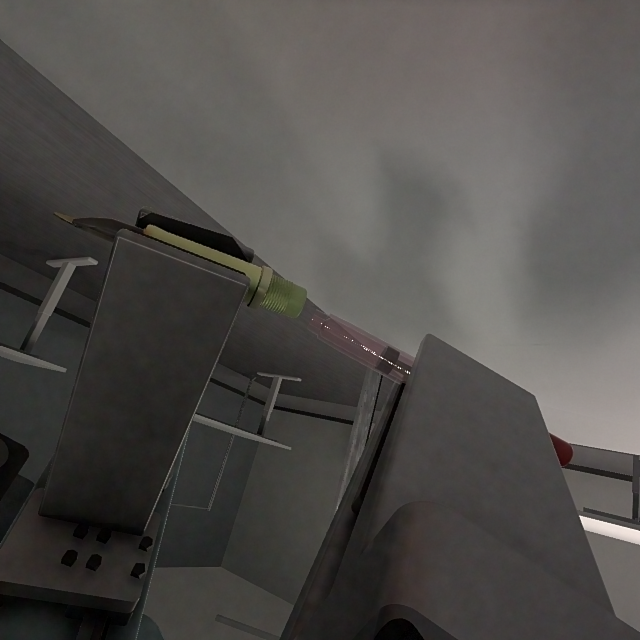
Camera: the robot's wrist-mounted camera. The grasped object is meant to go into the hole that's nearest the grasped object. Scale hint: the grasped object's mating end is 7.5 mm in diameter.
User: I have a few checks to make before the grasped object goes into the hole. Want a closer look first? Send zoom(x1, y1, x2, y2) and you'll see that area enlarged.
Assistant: zoom(250, 230, 420, 400)
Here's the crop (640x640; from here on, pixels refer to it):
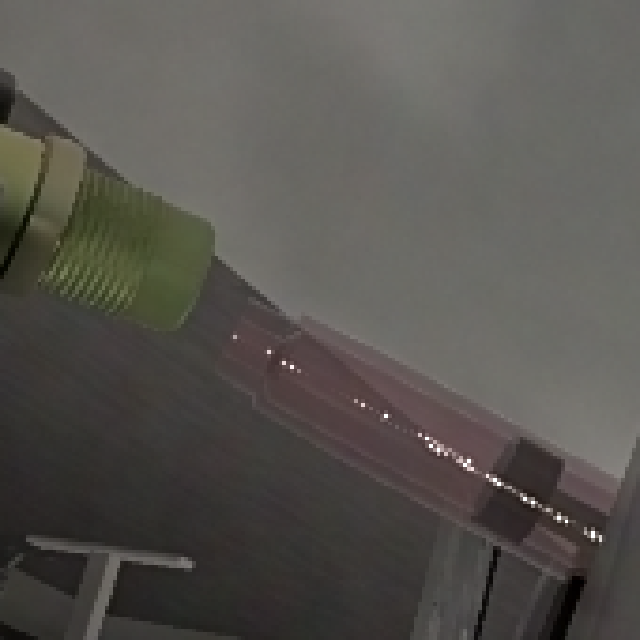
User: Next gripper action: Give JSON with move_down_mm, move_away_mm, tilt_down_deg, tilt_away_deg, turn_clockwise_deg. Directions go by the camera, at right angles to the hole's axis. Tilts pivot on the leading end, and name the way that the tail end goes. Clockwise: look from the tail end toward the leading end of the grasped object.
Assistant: {"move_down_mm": -2.6, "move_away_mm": 6.7, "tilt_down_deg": -7, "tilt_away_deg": 17, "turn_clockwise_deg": 0}
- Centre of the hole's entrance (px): [191, 278]
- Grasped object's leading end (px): [232, 335]
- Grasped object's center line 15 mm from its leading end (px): [432, 443]
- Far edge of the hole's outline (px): [180, 274]
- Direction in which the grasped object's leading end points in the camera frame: [-0.88, -0.48, 0.02]
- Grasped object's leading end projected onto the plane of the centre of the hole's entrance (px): [198, 322]
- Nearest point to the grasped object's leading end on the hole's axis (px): [223, 290]
